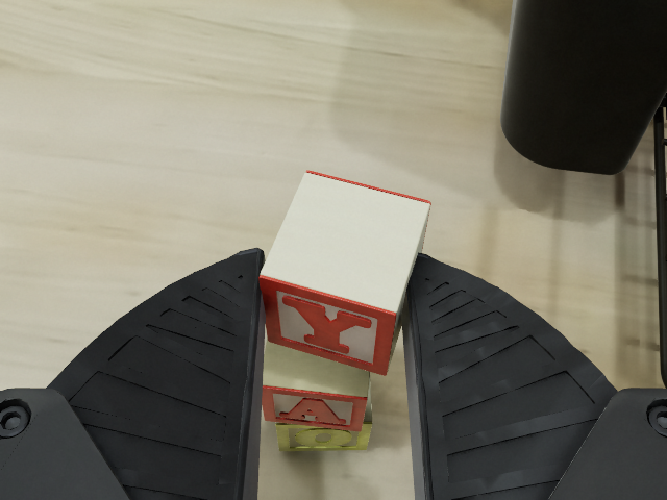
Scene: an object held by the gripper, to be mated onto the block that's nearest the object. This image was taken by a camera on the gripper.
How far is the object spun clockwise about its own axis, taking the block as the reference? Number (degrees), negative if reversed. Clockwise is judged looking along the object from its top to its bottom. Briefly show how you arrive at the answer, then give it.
Across its bottom, its midline runs from (288, 289) to (403, 321)
Matched to the block, that would run from (286, 299) to (404, 311)
So it's rolled about 11° clockwise
Answer: 11
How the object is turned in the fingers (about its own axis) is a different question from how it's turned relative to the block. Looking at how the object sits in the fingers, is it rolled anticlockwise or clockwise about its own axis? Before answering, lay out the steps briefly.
Across its bottom, its midline runs from (288, 289) to (403, 321)
Square in the fingers, that would run from (285, 305) to (404, 305)
So it's rolled about 18° clockwise
Answer: clockwise
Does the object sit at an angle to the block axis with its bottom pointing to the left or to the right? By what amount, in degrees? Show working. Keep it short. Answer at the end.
Bottom at (345, 305)
20 mm back along its center line: (347, 260)
If it were straight, that would be at (348, 265)
The difference has a component of 1.9 px to the left
At about 4.53 px/mm, that's 1.9 / 4.53 = 0.4 mm
Its top leans asin(0.4 / 20) = 1° that way, so its bottom points to the right
Answer: 1° right
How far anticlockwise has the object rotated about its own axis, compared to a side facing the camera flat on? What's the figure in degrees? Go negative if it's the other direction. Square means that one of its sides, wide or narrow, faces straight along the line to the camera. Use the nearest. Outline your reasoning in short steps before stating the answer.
Across its bottom, its midline runs from (288, 289) to (403, 321)
Square to the camera, that would run from (285, 303) to (405, 308)
So it's rolled about 15° clockwise
Answer: -15
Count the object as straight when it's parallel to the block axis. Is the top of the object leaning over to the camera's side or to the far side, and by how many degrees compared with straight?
To the far side, 4 degrees.
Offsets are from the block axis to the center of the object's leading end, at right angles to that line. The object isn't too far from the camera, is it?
No, it isn't.
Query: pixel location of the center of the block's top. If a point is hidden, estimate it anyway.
(319, 341)
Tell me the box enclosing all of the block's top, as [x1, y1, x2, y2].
[257, 287, 377, 400]
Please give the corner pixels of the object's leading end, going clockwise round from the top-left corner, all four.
(308, 242), (418, 271), (386, 376), (267, 341)
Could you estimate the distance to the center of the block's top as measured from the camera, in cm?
20.6 cm
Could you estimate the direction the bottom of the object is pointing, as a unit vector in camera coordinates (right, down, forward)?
[-0.01, 0.56, 0.83]
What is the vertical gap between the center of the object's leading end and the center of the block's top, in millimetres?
26.0
